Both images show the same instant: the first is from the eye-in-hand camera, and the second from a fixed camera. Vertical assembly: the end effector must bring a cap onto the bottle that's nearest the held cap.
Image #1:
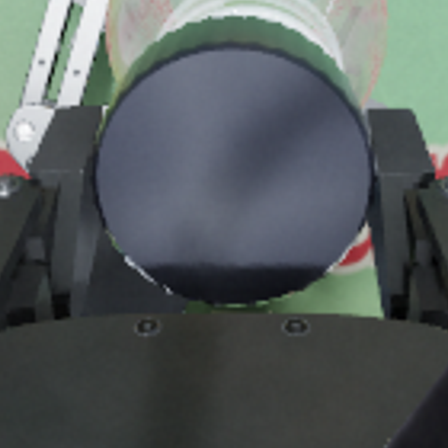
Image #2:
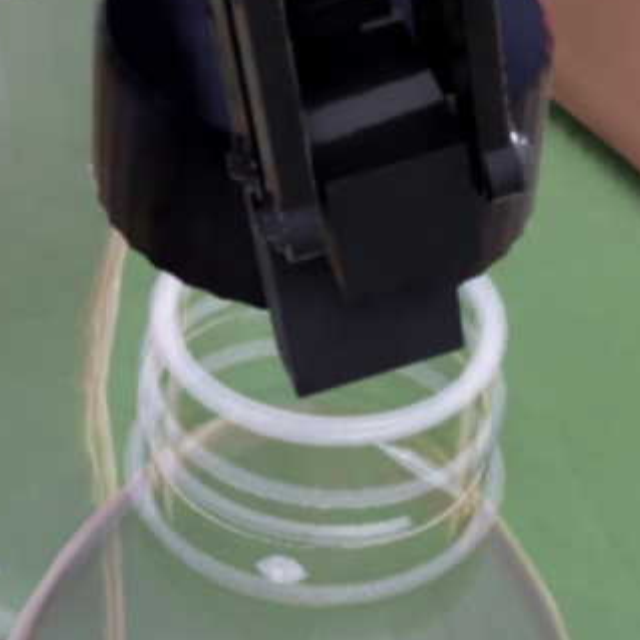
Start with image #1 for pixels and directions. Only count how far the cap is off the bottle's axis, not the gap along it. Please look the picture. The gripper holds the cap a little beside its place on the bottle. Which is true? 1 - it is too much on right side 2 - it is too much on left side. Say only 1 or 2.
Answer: 2
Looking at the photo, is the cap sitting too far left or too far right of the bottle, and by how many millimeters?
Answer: Too far left, 1.8 mm
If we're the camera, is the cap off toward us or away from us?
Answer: away from us
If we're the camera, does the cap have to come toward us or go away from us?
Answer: toward us
